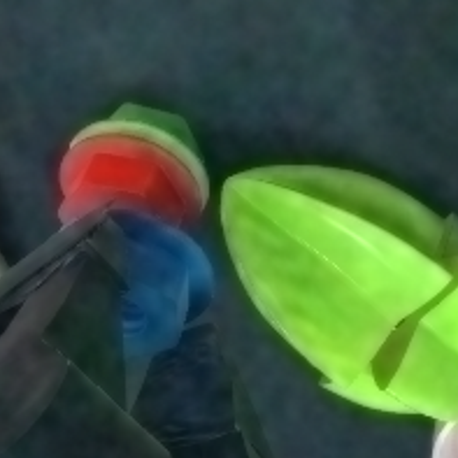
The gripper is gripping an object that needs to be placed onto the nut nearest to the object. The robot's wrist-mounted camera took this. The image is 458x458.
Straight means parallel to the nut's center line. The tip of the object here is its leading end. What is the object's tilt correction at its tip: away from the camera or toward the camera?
The tip needs 4° toward the camera.

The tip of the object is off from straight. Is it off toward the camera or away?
away

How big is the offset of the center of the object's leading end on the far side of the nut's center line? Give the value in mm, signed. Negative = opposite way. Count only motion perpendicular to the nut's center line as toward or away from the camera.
-5.9

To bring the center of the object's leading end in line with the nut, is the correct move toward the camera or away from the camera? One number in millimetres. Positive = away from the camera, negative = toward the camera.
5.9

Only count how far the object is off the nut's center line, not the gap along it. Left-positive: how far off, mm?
-6.8 mm
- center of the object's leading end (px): [133, 268]
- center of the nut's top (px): [114, 228]
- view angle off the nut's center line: 51°
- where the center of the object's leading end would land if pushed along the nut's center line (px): [149, 223]
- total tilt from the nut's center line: 4°
